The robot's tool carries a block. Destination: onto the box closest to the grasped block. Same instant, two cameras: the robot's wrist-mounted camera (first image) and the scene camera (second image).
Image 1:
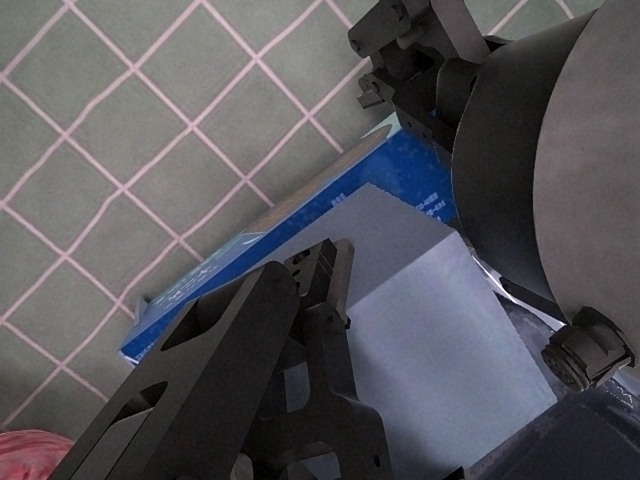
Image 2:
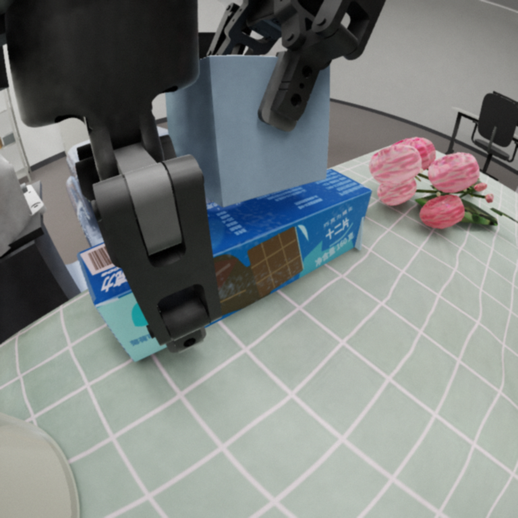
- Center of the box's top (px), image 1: (335, 244)
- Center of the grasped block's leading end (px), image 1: (347, 295)
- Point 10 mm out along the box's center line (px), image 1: (340, 249)
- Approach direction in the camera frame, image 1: [-0.17, -0.19, 0.97]
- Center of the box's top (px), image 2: (245, 212)
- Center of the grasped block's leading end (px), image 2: (244, 175)
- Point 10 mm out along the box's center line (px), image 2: (245, 198)
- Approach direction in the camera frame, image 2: [-0.02, 0.74, 0.67]
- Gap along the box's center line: 16.7 mm
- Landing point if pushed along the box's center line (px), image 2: (245, 197)
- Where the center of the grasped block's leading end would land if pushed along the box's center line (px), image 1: (339, 284)
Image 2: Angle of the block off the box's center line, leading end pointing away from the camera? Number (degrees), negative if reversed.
-6
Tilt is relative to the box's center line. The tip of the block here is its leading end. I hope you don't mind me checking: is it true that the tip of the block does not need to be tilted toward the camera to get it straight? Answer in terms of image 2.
Yes
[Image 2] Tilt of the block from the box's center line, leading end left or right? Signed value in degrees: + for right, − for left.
3
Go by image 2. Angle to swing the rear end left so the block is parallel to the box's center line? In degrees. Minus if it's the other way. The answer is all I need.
-3
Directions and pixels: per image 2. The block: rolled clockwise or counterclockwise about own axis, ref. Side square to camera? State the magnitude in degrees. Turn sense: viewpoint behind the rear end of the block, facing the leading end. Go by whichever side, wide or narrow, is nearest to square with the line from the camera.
Counterclockwise, 29 deg
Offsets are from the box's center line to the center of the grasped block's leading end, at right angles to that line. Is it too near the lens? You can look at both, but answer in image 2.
No
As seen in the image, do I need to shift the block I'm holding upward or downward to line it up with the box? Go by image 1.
upward
